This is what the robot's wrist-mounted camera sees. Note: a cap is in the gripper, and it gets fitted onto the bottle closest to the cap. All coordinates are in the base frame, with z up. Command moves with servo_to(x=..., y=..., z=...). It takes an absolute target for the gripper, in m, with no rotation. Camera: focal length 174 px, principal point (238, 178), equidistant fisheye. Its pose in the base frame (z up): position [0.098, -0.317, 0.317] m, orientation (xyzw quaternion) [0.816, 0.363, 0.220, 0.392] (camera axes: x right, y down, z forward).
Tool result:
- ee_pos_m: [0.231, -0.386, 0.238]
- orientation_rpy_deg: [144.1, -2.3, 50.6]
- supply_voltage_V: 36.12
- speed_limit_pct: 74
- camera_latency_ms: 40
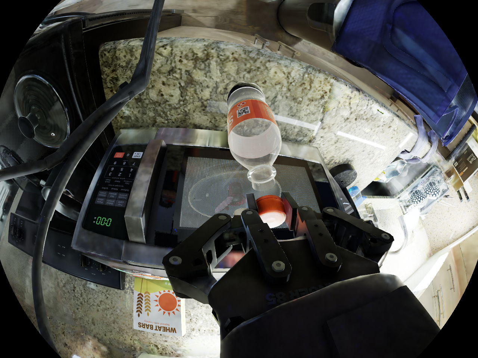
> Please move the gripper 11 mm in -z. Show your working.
Now at [0.231, -0.386, 0.238]
Move by [0.000, 0.000, -0.011]
x: 0.231 + 0.000 = 0.231
y: -0.386 + 0.000 = -0.386
z: 0.238 - 0.011 = 0.227
So: servo_to(x=0.231, y=-0.386, z=0.227)
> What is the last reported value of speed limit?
74%
